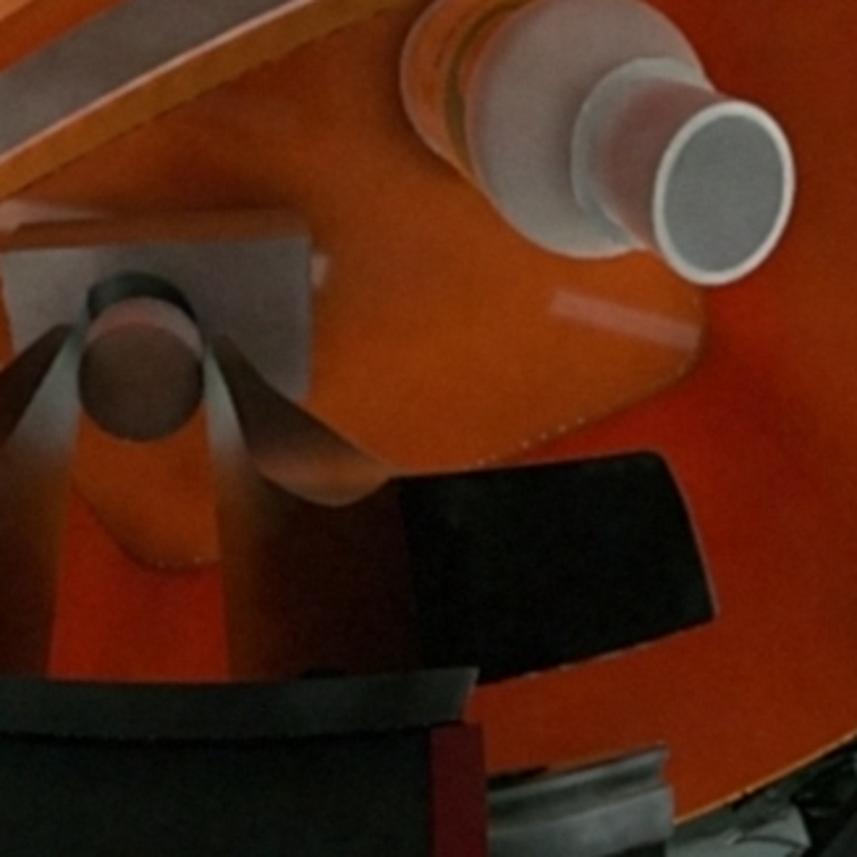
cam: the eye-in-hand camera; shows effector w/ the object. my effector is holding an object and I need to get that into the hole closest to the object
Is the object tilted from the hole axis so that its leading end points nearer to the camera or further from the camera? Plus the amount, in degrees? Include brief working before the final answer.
If it were straight, the object would be seen about 31° from end-on
It's seen about 18° from end-on
Its tail end leans 31 - 18 = 13° nearer to the camera, so its leading end points further from the camera
So: further, 13°
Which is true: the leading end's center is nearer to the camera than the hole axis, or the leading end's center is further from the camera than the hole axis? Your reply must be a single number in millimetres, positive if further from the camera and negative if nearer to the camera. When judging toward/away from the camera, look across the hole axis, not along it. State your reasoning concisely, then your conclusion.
Leading end at (143, 356), hole at (135, 327)
Gap along the axis ≈ 5.1 mm
Pushed straight in, it lands at (146, 345)
Its miss has a component of 15.0 px further from the camera
Scale that way ≈ 3.64 px/mm
Offset = 15.0 / 3.64 = 4.1 mm
So: 4.1
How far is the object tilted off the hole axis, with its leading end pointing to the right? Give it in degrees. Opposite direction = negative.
-2
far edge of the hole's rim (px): (121, 376)
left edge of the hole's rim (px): (77, 309)
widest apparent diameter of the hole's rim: 122 px
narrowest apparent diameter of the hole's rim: 107 px
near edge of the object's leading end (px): (159, 300)
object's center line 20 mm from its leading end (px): (139, 386)
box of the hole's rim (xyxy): [76, 270, 196, 379]
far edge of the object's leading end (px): (127, 409)
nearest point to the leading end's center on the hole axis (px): (132, 337)
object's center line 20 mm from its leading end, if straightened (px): (130, 402)
